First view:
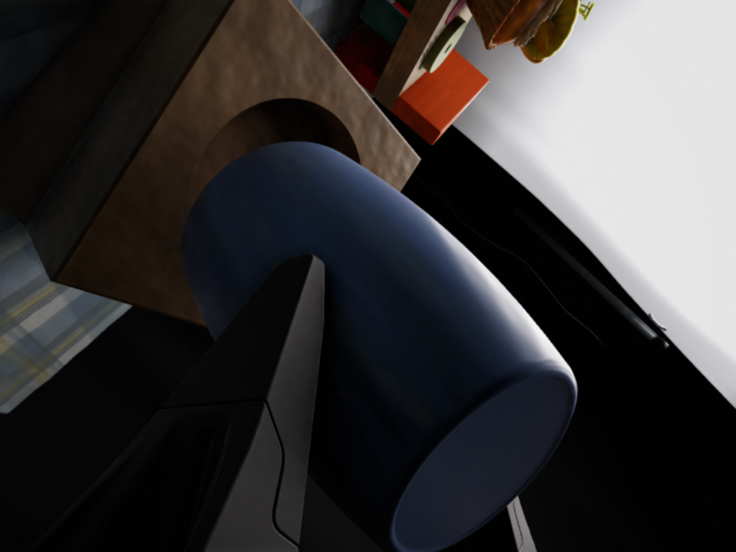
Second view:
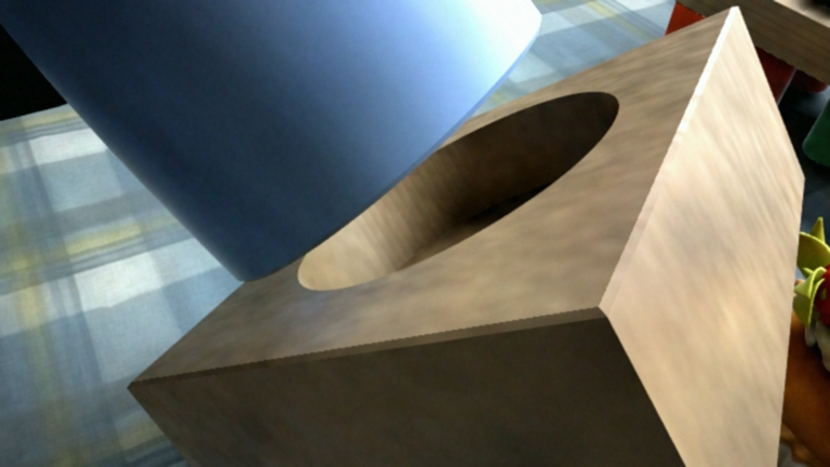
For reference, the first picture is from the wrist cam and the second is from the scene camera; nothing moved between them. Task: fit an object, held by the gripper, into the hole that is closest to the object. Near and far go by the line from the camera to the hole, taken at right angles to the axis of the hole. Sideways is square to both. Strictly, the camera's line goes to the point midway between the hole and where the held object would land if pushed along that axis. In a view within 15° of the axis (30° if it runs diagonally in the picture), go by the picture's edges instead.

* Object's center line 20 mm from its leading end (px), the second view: (315, 67)
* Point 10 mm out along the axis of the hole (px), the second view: (426, 143)
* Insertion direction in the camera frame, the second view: [0.50, 0.82, 0.28]
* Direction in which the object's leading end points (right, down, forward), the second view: [0.64, 0.72, 0.27]
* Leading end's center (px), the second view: (384, 147)
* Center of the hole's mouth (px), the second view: (448, 182)

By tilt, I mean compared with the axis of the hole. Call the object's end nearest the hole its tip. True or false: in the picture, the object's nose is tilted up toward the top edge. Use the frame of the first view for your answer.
True
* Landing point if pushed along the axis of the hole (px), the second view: (422, 211)
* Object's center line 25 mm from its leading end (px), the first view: (318, 276)
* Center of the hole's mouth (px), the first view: (286, 202)
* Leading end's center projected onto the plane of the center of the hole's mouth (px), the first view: (268, 229)

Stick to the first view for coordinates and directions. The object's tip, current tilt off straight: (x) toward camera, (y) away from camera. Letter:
y

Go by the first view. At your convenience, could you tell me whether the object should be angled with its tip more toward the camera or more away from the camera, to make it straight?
Toward
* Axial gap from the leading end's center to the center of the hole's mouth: 15 mm

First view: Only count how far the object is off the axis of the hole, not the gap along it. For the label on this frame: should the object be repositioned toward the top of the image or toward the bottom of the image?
Top

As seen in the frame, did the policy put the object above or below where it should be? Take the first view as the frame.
Below
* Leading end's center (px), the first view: (289, 244)
